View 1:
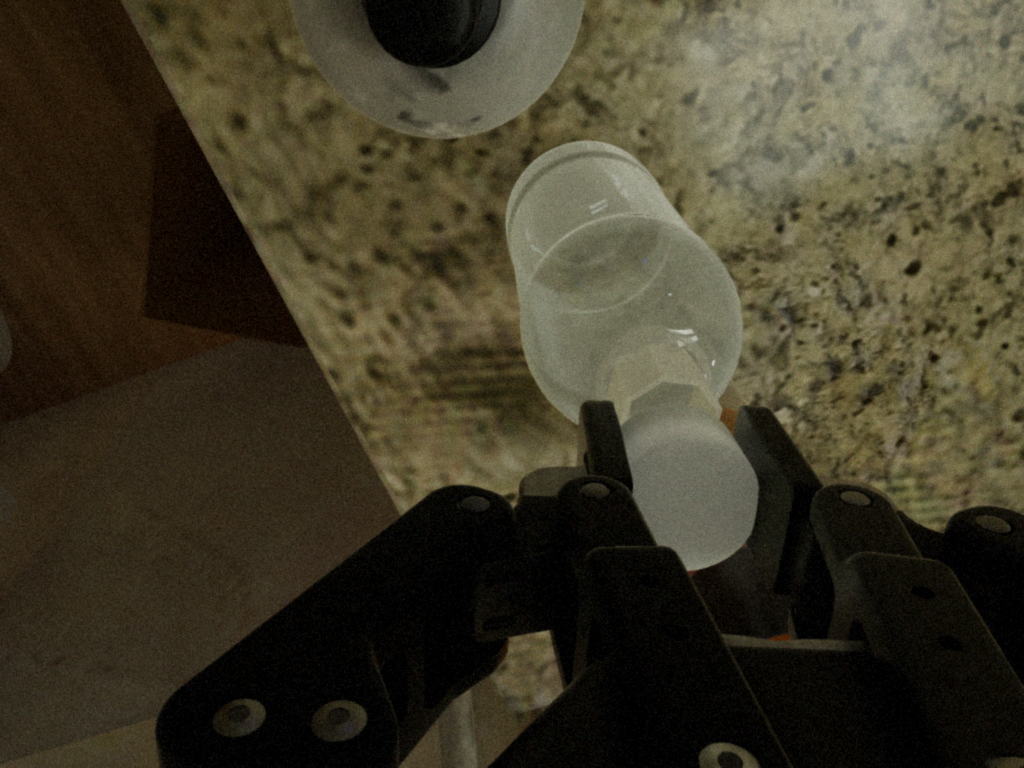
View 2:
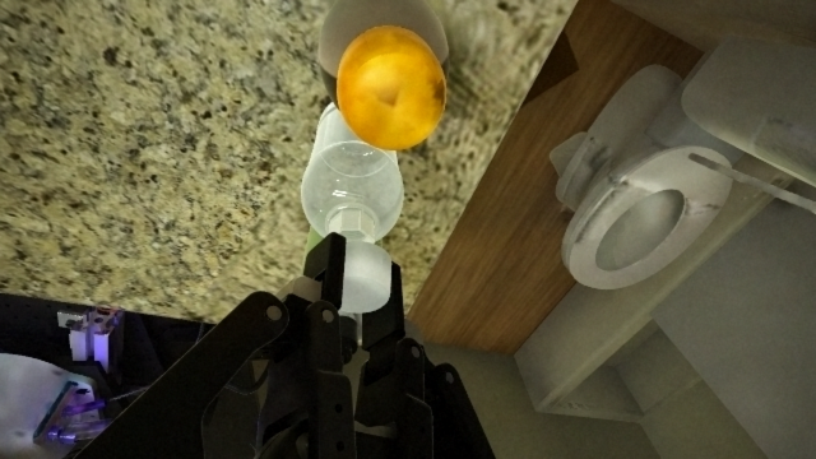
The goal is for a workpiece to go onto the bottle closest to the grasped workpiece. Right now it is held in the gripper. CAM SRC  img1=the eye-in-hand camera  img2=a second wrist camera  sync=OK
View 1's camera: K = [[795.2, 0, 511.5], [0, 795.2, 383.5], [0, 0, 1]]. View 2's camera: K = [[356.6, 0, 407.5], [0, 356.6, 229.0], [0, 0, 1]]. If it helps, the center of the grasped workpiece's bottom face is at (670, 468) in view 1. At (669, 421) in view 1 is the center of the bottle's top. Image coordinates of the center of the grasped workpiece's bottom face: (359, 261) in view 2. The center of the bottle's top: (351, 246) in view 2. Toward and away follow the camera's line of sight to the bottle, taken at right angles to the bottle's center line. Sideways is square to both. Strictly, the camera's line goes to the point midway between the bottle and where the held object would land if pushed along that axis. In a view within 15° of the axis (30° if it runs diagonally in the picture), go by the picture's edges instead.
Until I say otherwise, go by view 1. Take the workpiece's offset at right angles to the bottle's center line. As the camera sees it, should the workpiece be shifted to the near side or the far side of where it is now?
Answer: the near side
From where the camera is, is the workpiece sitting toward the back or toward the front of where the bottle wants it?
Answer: back
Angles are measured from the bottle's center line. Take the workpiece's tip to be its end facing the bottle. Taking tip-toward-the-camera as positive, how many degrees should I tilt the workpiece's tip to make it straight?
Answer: 12 degrees
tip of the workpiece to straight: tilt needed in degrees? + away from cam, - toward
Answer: -12°
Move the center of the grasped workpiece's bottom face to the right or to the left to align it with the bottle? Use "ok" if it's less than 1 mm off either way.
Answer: right
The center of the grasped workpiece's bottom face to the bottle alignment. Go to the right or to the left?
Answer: right
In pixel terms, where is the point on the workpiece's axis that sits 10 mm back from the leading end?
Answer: (679, 488)
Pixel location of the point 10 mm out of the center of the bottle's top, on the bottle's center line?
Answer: (680, 446)
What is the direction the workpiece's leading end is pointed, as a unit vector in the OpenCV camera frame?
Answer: [0.02, -0.30, 0.96]
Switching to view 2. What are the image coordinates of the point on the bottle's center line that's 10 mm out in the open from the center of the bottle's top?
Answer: (350, 260)
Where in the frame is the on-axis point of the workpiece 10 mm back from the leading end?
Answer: (358, 279)
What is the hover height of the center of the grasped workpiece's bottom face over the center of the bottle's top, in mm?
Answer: 12.6 mm
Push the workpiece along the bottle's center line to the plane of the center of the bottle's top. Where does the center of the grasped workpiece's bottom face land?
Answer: (359, 244)
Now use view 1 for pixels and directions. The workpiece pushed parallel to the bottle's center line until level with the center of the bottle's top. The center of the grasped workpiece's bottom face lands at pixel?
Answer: (657, 436)
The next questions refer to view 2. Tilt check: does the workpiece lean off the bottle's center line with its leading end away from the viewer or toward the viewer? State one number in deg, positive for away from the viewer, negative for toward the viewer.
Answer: -12
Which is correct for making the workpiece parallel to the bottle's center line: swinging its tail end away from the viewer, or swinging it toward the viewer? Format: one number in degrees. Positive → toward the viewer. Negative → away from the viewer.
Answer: 12
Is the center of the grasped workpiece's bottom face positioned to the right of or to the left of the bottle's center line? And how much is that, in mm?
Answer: right, 4.1 mm
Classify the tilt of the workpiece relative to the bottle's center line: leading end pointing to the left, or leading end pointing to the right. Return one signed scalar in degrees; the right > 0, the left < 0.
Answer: 3
